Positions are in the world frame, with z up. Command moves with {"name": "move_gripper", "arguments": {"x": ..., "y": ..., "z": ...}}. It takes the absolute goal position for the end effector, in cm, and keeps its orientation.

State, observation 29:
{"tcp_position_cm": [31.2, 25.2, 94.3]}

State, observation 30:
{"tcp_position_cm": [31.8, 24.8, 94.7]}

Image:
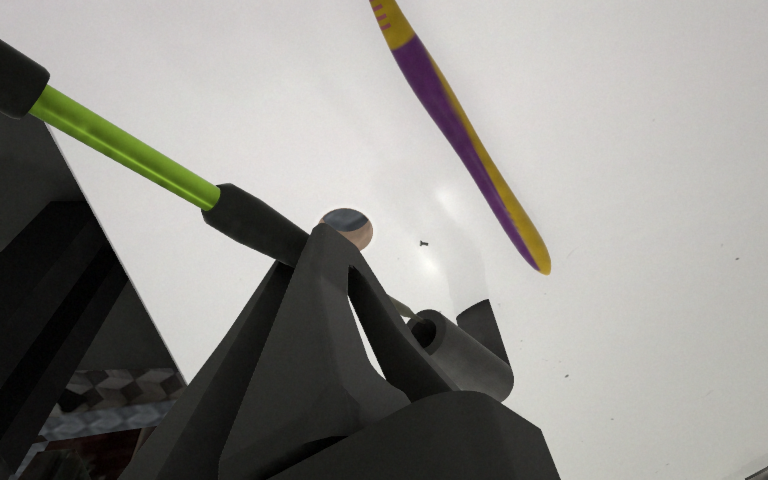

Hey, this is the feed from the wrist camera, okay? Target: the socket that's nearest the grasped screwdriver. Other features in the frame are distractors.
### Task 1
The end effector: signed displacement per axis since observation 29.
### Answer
[0.6, -0.4, 0.4]
